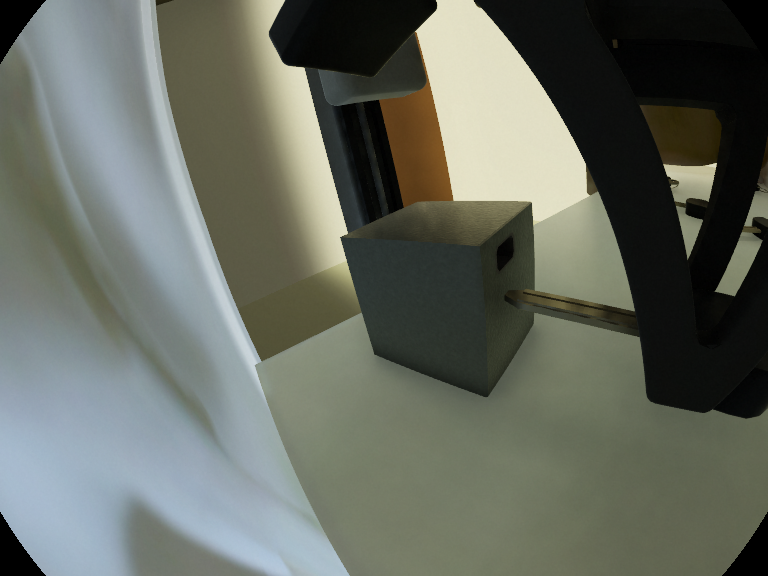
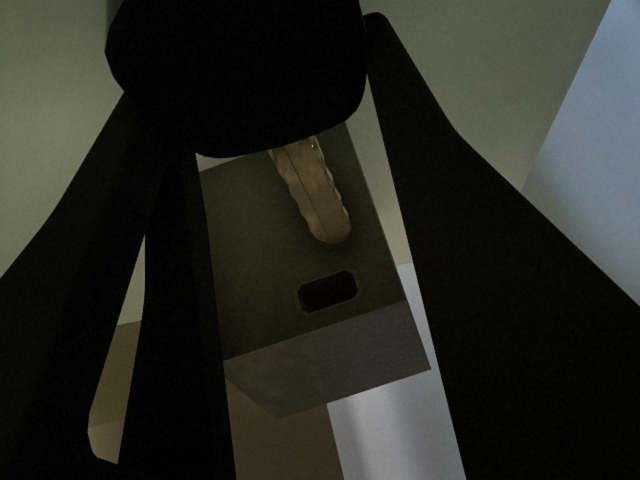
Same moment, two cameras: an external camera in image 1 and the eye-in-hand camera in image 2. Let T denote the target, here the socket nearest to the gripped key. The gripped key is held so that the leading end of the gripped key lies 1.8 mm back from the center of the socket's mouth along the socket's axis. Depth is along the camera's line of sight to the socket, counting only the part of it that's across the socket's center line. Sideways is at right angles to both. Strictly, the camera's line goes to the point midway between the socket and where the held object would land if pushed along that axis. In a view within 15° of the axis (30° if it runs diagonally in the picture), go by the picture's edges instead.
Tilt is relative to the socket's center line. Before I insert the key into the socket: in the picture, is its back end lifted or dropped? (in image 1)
Dropped

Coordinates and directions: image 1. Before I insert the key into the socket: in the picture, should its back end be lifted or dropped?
Lifted

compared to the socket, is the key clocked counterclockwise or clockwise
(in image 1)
clockwise

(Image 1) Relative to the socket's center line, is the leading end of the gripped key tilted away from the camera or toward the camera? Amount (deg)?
Toward, 1°

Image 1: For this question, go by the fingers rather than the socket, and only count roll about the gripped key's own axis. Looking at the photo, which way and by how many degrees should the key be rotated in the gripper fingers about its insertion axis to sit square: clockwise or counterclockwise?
clockwise, 4°

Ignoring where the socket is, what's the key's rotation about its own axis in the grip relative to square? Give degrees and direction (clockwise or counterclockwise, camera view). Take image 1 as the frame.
4° counterclockwise

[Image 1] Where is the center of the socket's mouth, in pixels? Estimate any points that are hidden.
[505, 252]

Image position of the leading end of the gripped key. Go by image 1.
[506, 295]

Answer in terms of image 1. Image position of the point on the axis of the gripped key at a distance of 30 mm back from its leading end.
[621, 320]

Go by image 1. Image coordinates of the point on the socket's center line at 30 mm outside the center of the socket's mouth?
[622, 267]

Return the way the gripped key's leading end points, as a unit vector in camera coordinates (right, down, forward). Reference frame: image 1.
[-0.73, -0.18, 0.66]

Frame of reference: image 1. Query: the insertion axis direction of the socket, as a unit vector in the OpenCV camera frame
[-0.72, -0.15, 0.68]

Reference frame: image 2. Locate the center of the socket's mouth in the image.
[327, 291]

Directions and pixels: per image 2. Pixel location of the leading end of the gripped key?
[337, 239]

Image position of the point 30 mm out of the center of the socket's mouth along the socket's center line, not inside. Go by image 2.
[286, 222]

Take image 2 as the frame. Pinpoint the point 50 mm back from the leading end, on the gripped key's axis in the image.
[261, 78]

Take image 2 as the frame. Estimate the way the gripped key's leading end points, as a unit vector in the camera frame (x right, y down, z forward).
[0.24, 0.47, 0.85]

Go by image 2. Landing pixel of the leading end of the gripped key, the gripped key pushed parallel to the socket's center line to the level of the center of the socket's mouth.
[339, 243]

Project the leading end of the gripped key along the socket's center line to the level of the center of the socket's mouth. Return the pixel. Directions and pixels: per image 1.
[500, 294]
